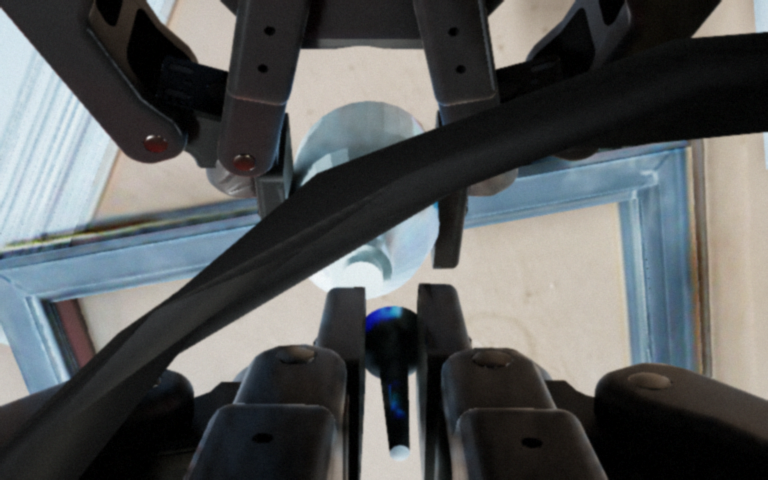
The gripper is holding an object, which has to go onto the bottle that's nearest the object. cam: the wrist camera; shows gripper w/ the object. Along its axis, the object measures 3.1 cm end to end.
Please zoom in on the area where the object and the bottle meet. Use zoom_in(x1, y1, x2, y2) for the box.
zoom_in(240, 190, 530, 480)
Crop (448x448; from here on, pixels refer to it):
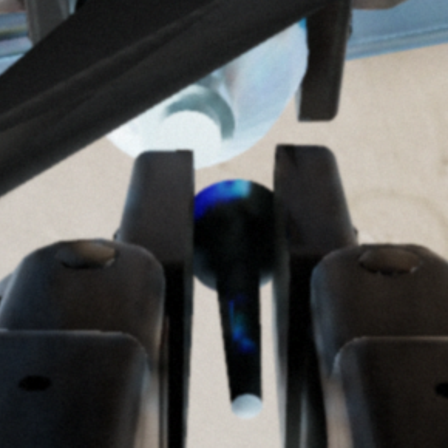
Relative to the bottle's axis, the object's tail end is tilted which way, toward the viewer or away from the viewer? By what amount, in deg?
away, 5 degrees
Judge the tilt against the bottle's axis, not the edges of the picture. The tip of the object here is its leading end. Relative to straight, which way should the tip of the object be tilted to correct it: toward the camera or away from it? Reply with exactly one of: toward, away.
away
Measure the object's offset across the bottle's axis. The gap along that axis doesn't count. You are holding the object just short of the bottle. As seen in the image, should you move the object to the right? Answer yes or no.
No
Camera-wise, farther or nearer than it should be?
Nearer
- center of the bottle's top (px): (188, 141)
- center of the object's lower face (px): (234, 227)
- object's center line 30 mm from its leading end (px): (248, 402)
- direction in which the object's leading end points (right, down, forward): [-0.04, -0.47, 0.88]
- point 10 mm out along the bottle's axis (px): (188, 175)
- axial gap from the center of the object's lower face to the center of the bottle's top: 27.2 mm
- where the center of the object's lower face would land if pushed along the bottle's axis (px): (227, 127)
